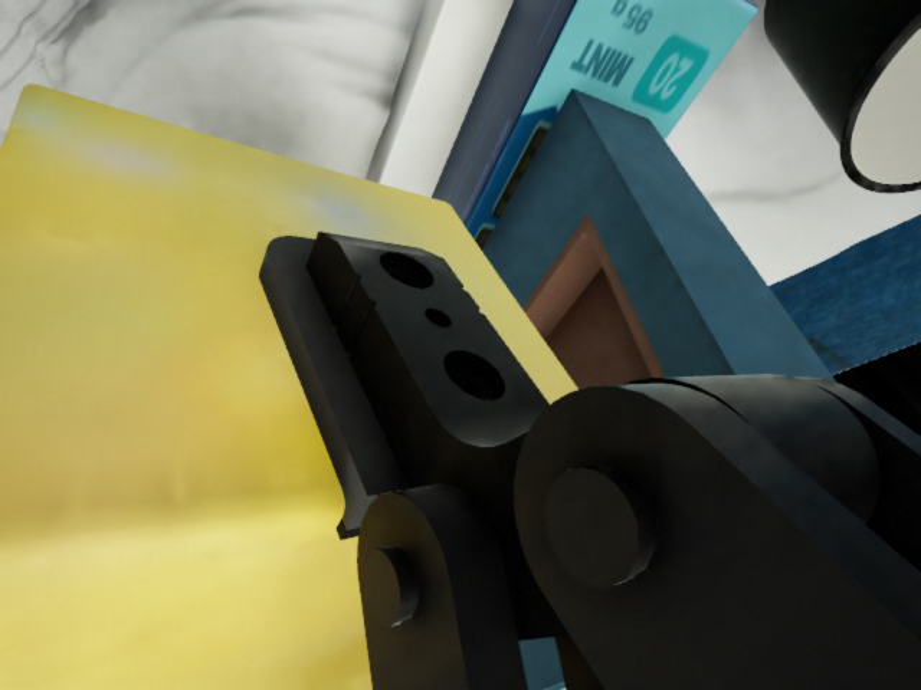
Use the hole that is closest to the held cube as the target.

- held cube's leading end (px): [439, 438]
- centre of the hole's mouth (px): [548, 420]
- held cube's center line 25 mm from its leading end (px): [321, 440]
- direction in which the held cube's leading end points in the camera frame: [0.82, 0.09, 0.57]
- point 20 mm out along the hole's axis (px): [484, 412]
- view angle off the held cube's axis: 56.9°
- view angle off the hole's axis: 57.4°
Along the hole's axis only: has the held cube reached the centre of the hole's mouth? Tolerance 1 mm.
no
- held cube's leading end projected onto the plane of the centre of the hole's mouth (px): [602, 453]
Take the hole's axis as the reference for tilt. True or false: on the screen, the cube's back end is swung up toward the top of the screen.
False
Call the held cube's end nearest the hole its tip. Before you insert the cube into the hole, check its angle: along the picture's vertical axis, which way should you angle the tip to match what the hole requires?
Down
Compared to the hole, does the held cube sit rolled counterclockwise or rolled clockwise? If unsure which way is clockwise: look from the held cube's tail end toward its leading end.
counterclockwise
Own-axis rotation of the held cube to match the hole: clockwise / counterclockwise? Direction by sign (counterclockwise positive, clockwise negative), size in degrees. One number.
-9.1
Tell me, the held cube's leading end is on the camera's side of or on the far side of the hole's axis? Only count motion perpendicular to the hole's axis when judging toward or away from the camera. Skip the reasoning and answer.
camera's side
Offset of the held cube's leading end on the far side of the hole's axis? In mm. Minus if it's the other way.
-23.8
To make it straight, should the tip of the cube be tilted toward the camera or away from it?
The tip should be tilted 12.1° toward the camera.
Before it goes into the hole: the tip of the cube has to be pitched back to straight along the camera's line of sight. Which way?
Toward the lens
